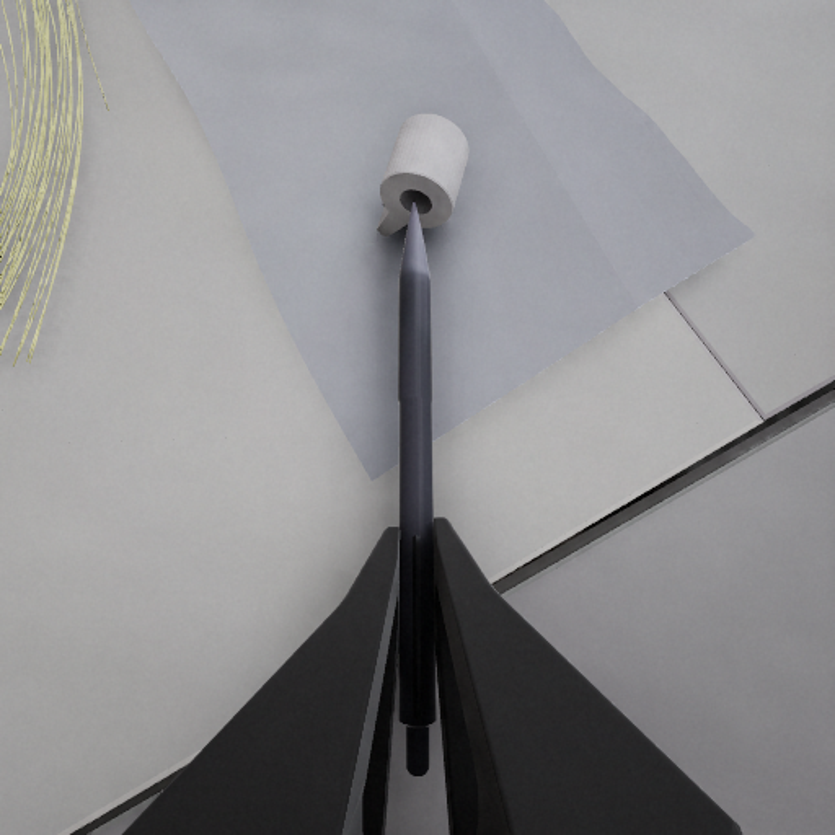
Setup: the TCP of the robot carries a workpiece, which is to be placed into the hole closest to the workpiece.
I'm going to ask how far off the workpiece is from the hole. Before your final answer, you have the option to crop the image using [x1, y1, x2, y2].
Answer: [290, 150, 460, 320]
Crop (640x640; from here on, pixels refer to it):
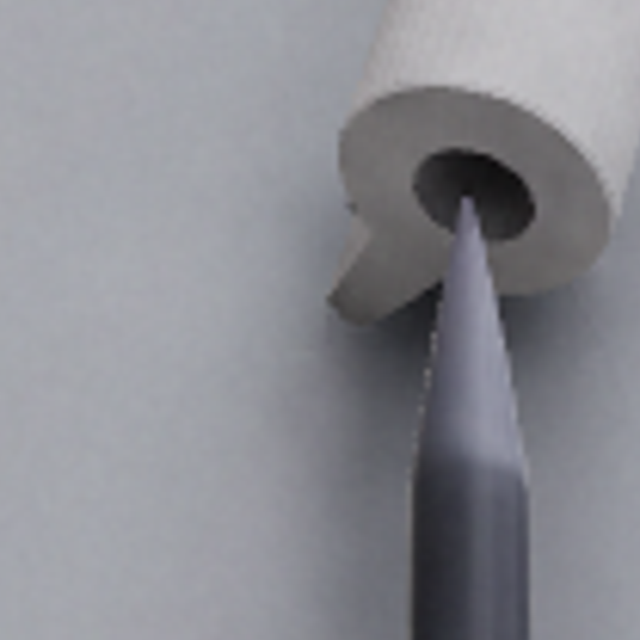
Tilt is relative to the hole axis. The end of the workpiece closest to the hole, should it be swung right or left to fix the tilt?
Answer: It should be swung right.
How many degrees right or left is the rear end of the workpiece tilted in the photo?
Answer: 15° right.
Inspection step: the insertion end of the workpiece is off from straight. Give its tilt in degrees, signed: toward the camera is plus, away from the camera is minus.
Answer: -3°
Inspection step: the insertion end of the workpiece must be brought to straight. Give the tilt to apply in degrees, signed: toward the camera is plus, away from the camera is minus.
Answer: 3°
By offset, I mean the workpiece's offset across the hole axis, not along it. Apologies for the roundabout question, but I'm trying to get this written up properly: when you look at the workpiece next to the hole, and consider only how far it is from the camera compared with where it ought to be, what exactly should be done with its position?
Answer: Move it farther from the camera
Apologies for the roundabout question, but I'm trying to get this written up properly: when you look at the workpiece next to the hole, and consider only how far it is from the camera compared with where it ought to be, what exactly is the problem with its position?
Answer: It's too close to the camera
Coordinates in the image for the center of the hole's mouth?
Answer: (473, 197)
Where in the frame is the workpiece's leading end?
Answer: (466, 199)
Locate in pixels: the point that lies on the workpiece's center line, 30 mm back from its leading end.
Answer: (469, 548)
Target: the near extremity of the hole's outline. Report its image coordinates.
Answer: (487, 154)
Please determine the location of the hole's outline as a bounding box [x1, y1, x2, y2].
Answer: [413, 149, 534, 243]
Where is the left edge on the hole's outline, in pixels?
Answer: (413, 174)
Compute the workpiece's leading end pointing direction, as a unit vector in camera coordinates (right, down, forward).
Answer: [-0.01, -0.96, 0.27]
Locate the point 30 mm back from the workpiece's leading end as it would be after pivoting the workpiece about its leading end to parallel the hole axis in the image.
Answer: (361, 537)
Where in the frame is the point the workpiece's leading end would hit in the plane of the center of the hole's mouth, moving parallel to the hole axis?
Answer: (472, 179)
